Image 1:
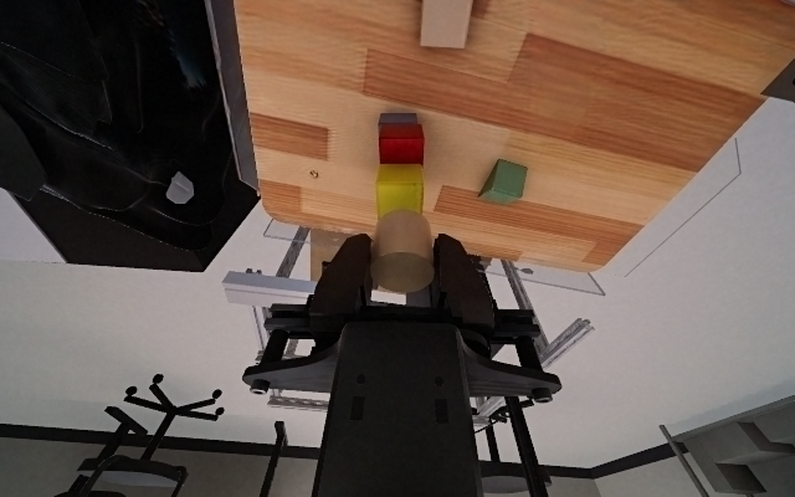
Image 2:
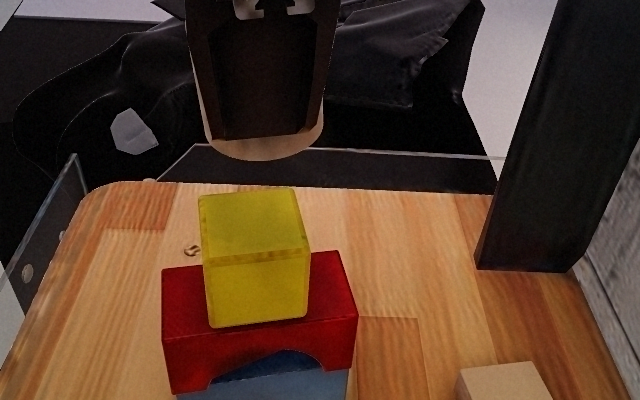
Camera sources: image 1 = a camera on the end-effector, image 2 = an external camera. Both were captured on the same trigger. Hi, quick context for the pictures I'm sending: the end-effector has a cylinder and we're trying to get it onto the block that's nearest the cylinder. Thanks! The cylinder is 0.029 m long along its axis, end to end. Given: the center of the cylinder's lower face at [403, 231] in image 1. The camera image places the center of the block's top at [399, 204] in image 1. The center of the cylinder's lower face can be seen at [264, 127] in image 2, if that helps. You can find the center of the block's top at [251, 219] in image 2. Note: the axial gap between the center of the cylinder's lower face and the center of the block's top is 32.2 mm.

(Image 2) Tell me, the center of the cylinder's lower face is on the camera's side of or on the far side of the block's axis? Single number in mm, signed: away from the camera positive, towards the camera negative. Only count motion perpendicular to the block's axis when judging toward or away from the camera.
-2
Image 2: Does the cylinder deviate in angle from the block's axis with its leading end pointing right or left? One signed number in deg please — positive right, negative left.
4
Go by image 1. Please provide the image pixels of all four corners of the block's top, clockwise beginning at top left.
[374, 183], [423, 183], [421, 223], [378, 223]
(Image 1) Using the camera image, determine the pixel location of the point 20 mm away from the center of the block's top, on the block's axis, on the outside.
[399, 223]
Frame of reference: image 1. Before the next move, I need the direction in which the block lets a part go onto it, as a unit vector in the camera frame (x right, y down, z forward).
[0.02, -0.65, 0.76]
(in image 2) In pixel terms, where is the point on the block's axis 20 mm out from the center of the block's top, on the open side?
[249, 163]
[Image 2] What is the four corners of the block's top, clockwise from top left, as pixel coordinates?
[197, 193], [292, 183], [311, 248], [203, 262]
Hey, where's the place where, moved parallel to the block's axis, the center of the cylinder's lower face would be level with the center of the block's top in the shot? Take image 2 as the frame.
[266, 223]
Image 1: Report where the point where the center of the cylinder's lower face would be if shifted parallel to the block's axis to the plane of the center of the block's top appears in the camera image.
[403, 199]
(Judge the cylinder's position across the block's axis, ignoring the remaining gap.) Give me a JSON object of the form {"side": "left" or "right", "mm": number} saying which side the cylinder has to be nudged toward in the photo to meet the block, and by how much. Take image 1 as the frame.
{"side": "left", "mm": 2}
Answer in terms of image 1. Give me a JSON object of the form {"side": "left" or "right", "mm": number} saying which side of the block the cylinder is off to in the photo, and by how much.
{"side": "right", "mm": 2}
